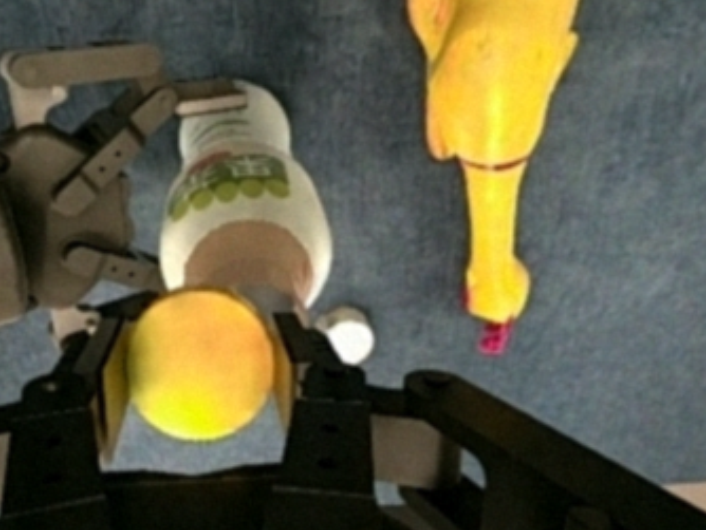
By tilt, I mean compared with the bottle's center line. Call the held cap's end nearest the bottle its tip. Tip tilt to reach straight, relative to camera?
26° toward the camera.
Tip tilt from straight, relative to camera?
26° away from the camera.
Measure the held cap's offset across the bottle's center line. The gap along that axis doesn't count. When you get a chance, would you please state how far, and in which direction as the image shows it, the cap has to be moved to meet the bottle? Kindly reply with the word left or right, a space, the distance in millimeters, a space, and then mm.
right 15.5 mm
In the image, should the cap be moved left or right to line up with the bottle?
Right
